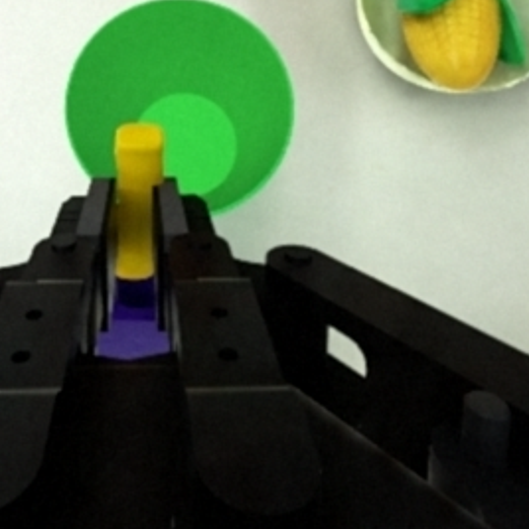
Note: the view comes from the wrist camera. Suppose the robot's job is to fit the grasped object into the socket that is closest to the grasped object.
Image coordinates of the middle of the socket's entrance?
[136, 291]

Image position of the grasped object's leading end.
[134, 267]

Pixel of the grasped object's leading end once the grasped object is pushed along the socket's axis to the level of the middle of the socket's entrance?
[132, 290]

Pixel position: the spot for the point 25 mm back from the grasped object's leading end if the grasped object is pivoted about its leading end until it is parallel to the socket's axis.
[138, 216]

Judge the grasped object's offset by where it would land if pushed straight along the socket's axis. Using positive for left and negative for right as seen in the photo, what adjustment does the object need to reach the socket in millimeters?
-1.5 mm

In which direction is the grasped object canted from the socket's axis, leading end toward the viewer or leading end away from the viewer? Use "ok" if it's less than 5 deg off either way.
toward

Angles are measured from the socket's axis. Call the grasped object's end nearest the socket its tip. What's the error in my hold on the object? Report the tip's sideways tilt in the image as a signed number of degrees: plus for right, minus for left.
2°

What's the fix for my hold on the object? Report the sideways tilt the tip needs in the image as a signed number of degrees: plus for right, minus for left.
-2°
